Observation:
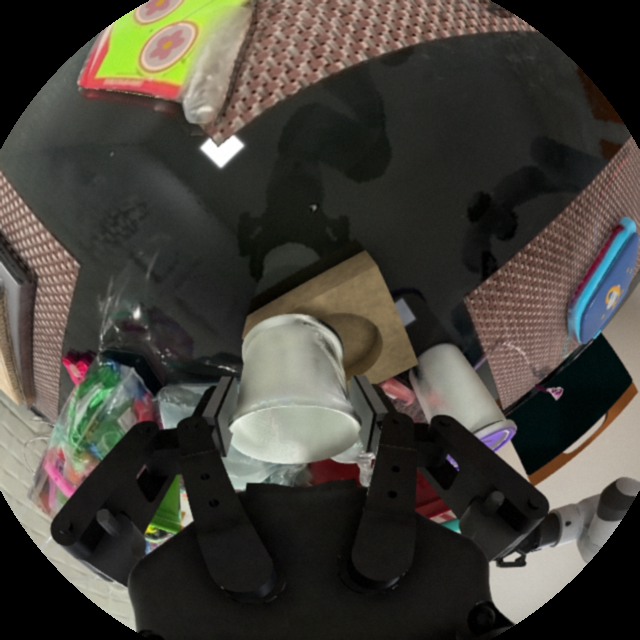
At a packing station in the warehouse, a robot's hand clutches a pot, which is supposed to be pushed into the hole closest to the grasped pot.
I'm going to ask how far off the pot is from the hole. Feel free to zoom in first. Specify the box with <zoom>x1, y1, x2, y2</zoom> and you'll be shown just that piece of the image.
<zoom>200, 170, 520, 490</zoom>
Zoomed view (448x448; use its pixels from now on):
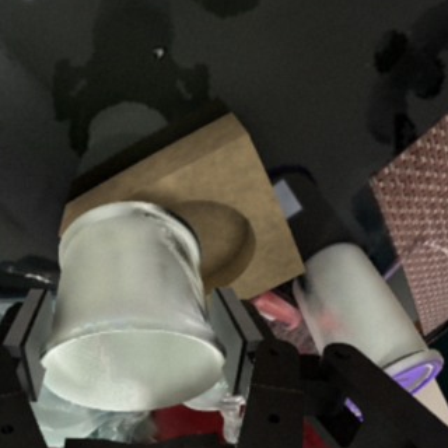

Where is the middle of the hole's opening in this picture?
(191, 255)

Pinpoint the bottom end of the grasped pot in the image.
(130, 256)

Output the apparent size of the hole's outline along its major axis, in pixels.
133 px

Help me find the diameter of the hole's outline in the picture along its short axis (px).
96 px

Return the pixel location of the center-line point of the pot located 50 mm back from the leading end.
(131, 352)

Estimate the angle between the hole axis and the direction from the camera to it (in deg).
44°

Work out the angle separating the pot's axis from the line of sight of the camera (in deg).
45°

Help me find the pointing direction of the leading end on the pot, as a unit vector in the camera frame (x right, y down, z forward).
[-0.08, -0.60, 0.80]

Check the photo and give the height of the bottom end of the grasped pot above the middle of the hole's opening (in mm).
7.1 mm

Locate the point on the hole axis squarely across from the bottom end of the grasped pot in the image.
(193, 265)

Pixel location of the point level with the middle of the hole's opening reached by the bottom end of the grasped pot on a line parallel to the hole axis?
(130, 246)

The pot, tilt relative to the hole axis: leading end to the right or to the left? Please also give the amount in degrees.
right, 1°

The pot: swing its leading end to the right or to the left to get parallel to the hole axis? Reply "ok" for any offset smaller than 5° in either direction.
ok

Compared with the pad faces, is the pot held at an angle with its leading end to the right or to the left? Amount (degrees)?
right, 1°

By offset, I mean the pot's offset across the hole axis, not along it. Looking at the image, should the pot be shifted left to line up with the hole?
No

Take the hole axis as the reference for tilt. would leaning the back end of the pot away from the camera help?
no

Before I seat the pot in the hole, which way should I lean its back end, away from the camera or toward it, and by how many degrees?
Toward the camera, by 2 degrees.

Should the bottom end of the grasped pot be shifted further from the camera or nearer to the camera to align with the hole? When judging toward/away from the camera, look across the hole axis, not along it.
further

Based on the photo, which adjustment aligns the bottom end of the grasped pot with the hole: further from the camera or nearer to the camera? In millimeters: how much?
further, 10.6 mm
